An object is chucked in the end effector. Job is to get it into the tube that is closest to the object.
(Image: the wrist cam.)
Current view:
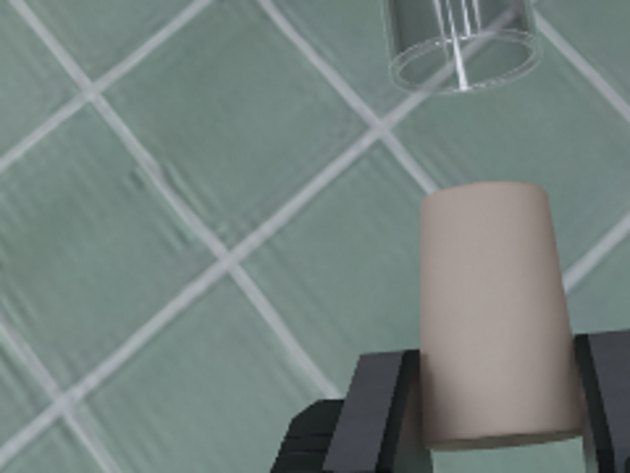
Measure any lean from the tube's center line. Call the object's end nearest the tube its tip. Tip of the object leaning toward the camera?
Yes
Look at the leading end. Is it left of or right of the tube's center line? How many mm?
Left, 0.6 mm
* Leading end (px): (483, 195)
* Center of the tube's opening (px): (467, 68)
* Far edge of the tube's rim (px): (470, 91)
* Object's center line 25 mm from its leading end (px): (502, 416)
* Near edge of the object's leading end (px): (480, 180)
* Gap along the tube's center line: 16.3 mm
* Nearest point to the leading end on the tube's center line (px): (488, 194)
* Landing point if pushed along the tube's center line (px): (462, 69)
